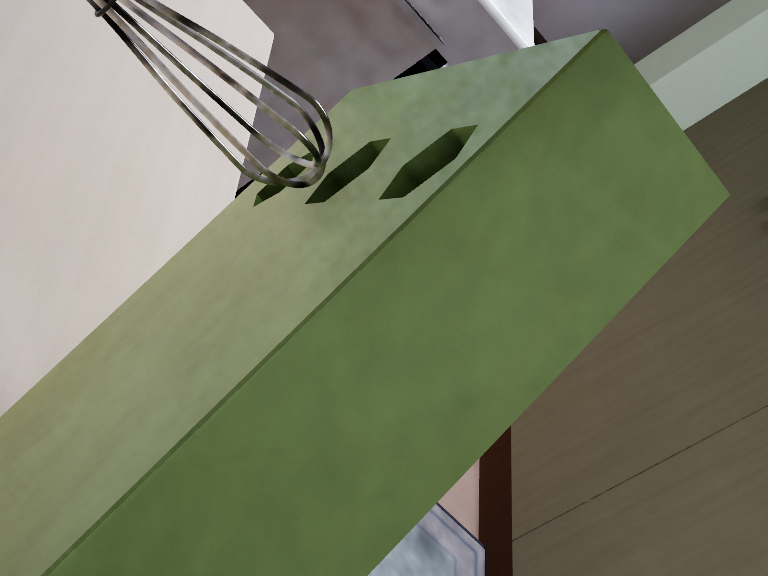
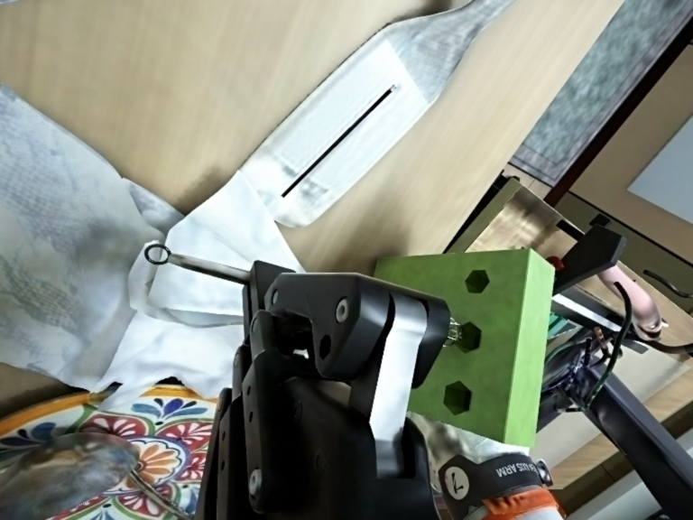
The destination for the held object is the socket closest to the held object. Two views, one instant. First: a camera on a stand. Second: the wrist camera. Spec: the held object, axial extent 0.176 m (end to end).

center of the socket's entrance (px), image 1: [347, 171]
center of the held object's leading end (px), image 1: [323, 173]
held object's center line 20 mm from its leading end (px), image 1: [238, 102]
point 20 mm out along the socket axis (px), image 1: [276, 84]
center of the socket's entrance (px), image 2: [467, 337]
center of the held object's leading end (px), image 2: [460, 334]
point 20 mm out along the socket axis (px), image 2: [448, 329]
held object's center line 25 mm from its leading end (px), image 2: [428, 326]
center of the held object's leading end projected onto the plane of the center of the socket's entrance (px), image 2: [462, 335]
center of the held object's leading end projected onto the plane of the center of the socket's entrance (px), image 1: [332, 184]
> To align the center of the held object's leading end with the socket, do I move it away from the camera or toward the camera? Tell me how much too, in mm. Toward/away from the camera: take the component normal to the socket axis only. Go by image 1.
away, 0.4 mm
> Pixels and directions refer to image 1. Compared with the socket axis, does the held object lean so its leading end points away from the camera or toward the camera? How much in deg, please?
away, 7°
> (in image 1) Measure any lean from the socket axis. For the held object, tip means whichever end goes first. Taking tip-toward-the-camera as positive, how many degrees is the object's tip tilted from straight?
-7 degrees
